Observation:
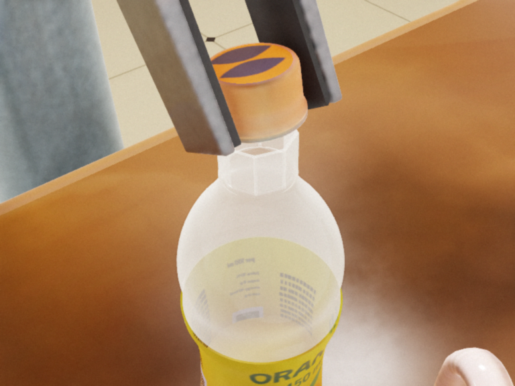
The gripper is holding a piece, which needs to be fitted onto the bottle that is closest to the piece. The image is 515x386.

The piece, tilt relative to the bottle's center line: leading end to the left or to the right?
right
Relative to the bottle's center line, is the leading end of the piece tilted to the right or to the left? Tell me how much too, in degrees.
right, 4°
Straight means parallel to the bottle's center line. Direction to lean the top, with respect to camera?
Toward the camera.
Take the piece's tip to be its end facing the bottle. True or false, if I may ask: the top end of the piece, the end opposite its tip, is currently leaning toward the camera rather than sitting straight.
False
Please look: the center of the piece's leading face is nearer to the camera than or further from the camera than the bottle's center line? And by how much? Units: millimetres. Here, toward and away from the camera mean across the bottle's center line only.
nearer, 0.4 mm
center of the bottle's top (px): [256, 131]
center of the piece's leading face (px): [257, 116]
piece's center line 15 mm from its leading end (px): [252, 76]
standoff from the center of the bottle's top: 6.7 mm
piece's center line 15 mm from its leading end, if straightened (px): [255, 77]
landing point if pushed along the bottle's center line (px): [257, 132]
